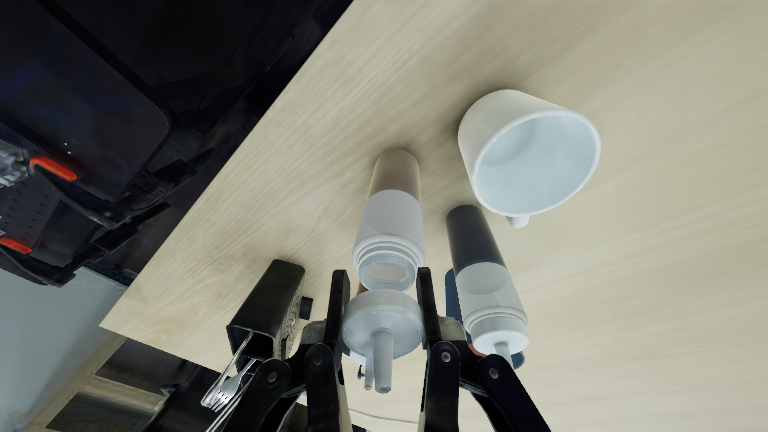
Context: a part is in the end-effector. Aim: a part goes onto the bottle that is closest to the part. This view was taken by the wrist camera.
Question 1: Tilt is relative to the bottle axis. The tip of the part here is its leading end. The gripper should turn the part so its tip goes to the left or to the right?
So the tip goes to the right.
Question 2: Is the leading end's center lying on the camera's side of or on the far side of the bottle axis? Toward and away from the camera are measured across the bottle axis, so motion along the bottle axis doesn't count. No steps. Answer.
camera's side
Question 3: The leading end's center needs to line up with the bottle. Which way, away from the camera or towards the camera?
away
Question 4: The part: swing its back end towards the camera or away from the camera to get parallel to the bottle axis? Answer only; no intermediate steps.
away
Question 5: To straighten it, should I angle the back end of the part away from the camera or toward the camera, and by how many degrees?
Away from the camera, 10 degrees
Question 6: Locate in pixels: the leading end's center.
[382, 316]
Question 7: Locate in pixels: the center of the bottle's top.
[386, 279]
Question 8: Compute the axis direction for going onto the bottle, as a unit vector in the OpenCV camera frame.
[0.08, -0.61, 0.79]
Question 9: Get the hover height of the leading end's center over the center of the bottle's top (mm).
26.8
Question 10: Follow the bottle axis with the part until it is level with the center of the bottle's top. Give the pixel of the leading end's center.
[386, 274]
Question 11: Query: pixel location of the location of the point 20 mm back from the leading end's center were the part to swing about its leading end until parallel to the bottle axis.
[378, 359]
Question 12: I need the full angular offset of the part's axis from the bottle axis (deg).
11
